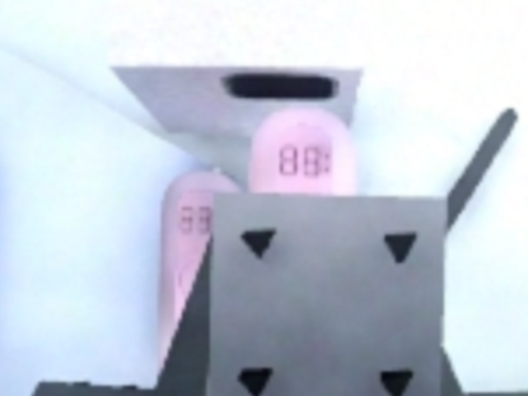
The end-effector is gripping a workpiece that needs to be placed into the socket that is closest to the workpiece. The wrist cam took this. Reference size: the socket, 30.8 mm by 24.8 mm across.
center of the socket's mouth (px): (280, 87)
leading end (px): (303, 115)
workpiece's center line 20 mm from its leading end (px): (301, 179)
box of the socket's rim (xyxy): [227, 75, 332, 99]
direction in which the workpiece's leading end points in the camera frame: [0.02, -0.95, 0.30]
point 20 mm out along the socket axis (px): (278, 153)
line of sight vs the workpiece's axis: 68 deg
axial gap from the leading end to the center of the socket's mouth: 8 mm
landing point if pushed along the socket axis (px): (304, 90)
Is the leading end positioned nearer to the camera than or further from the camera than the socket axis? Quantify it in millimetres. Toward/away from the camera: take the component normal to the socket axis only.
Hard to tell from this view: somewhere between 4 mm nearer and 12 mm further. I'd look again from closer, or from another side.
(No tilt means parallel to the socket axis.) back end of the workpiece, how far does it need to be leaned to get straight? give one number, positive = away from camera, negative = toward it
+8°
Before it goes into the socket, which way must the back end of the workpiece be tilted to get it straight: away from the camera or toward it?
The back end must be tilted 8° away from the camera.
